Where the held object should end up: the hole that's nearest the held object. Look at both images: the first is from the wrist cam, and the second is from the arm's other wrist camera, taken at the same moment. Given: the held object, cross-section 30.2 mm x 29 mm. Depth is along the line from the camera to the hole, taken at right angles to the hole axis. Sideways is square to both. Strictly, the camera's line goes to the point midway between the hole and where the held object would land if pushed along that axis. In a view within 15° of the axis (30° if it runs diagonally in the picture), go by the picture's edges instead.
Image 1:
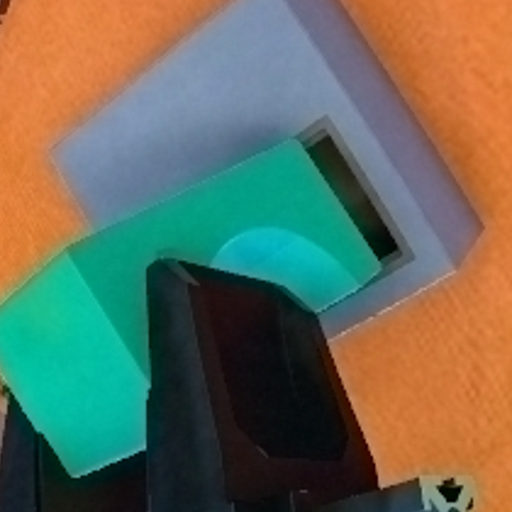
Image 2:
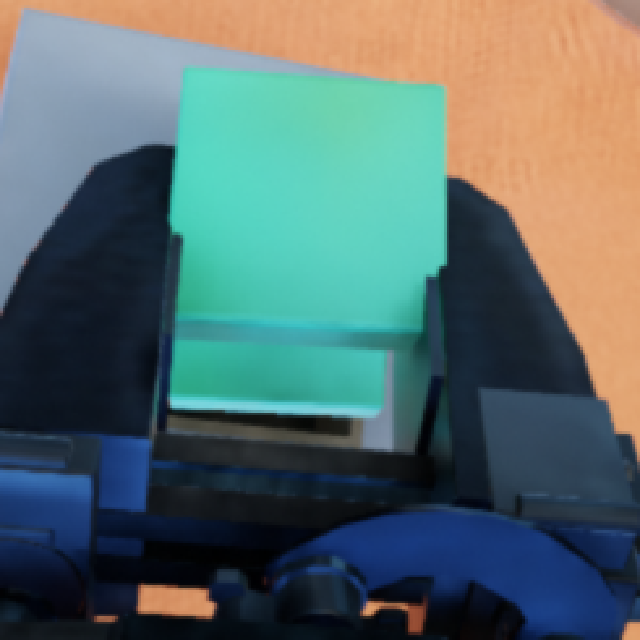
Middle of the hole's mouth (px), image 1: [303, 229]
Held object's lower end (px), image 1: [286, 238]
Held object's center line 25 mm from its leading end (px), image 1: [210, 287]
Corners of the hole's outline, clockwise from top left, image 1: [209, 204], [324, 126], [404, 255], [282, 324]
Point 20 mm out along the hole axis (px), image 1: [265, 252]
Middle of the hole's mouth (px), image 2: [264, 328]
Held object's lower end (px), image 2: [279, 315]
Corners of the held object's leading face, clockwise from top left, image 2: [187, 216], [379, 228], [375, 418], [169, 409]
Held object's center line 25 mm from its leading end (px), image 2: [289, 273]
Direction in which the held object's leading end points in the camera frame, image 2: [-0.11, 0.43, 0.89]
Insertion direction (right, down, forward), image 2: [-0.33, 0.42, 0.85]
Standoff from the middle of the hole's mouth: 8.8 mm
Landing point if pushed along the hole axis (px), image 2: [263, 327]
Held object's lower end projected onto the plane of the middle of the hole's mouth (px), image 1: [302, 228]
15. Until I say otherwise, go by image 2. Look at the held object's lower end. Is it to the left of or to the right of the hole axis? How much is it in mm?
0.1 mm left
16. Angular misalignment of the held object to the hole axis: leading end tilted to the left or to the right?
Right
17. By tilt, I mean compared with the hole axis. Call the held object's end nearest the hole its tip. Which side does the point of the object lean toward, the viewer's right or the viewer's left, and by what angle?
The viewer's right, 13°
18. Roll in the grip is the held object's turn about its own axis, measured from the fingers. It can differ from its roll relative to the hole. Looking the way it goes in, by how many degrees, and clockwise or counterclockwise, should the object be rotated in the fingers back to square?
It should be rotated 2° clockwise back to square.
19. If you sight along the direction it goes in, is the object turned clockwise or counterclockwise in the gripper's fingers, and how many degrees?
Counterclockwise, 2 degrees
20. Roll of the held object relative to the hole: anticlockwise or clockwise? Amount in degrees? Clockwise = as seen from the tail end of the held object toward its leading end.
2° anticlockwise
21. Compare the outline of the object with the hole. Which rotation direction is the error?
Counterclockwise
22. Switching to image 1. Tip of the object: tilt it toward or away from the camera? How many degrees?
Away, 13°
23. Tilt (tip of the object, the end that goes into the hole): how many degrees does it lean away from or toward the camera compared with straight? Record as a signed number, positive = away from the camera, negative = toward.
-13°
